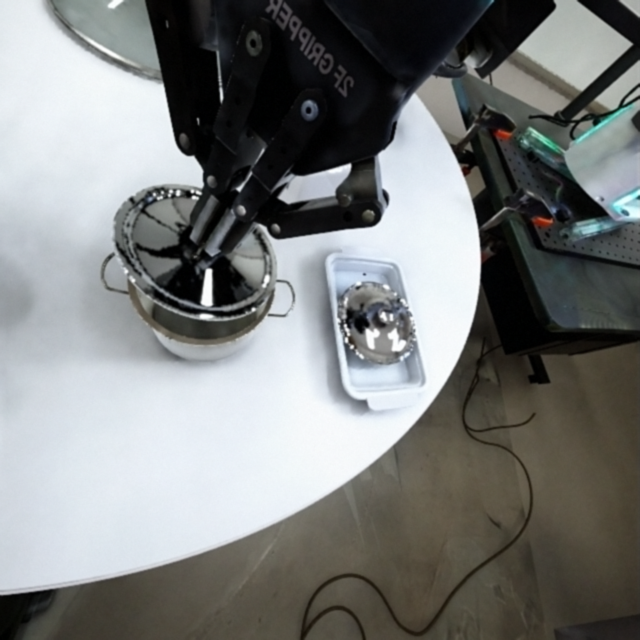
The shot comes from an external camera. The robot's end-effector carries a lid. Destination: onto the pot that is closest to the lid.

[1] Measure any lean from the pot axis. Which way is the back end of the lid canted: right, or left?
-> It's canted right.

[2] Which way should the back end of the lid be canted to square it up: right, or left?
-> It should be canted left.

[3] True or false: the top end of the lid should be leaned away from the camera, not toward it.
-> False

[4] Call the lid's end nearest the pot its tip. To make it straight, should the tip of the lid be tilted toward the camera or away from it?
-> The tip should be tilted 2° away from the camera.

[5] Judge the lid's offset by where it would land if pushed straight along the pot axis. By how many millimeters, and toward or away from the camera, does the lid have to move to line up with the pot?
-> 9 mm toward the camera.

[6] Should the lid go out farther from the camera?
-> No

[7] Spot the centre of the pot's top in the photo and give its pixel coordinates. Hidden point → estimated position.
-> (207, 279)

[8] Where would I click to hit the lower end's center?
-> (206, 250)

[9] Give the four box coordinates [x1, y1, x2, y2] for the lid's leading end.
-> [111, 186, 276, 321]

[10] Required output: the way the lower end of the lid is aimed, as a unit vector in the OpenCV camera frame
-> [-0.56, 0.38, 0.73]

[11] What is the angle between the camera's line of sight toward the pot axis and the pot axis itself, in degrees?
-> 29

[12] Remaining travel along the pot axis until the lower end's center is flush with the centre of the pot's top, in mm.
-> 24 mm

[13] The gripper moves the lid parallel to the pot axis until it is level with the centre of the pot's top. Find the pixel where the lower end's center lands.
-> (206, 268)
